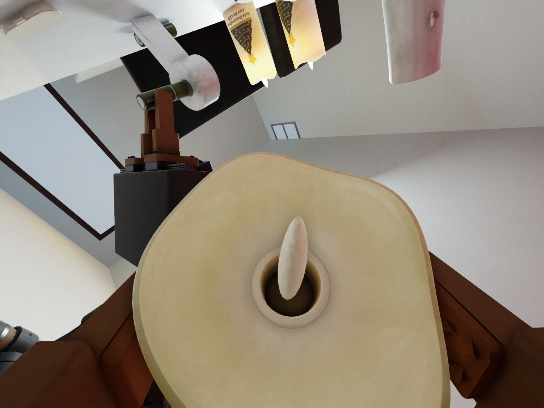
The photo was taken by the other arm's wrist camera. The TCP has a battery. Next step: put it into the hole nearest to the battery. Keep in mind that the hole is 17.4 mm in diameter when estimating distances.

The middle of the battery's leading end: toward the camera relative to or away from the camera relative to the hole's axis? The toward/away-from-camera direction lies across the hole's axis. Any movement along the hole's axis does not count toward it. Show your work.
Leading end at (185, 88), hole at (186, 88)
Gap along the axis ≈ 3.5 mm
Pushed straight in, it lands at (188, 87)
Its miss has a component of 1.5 px toward the camera
Scale that way ≈ 0.56 px/mm
Offset = 1.5 / 0.56 = 2.7 mm
So: toward
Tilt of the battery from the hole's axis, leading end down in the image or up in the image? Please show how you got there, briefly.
Leading end at (185, 88)
50 mm back along its center line: (141, 103)
If it were straight, that would be at (145, 108)
The difference has a component of 6.7 px up in the image
At about 1.35 px/mm, that's 6.7 / 1.35 = 5.0 mm
Its back end leans asin(5.0 / 50) = 6° that way, so its leading end points down in the image
So: down
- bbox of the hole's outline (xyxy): [180, 78, 193, 96]
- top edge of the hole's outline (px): (181, 79)
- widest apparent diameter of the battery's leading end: 15 px
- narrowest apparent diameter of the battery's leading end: 7 px
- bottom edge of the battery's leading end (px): (188, 95)
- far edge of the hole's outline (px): (182, 90)
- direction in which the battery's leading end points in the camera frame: [0.55, -0.58, 0.60]
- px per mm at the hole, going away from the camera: 0.6
